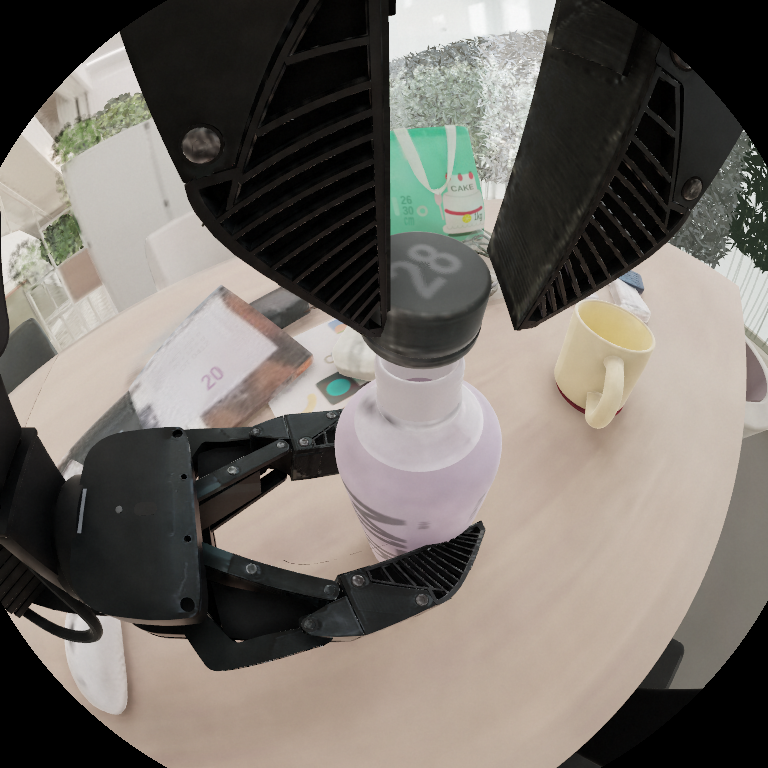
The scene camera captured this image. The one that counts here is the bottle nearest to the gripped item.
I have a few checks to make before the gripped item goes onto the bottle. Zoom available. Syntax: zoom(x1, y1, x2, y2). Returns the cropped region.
zoom(300, 210, 550, 460)
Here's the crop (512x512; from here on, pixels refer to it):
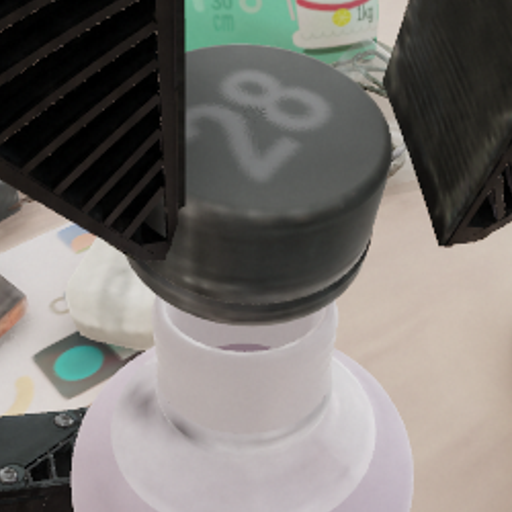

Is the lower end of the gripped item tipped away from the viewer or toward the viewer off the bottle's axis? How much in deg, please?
16 degrees away

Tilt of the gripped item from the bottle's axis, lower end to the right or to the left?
Left

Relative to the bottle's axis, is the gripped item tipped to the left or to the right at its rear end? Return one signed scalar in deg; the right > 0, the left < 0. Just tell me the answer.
4
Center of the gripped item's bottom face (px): (244, 222)
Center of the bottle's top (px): (244, 295)
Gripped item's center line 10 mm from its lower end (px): (250, 163)
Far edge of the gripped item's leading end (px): (245, 140)
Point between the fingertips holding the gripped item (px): (247, 170)
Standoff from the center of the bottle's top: 11.0 mm
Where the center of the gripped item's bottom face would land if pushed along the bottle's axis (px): (244, 292)
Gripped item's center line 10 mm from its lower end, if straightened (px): (243, 149)
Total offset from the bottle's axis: 0.6 mm
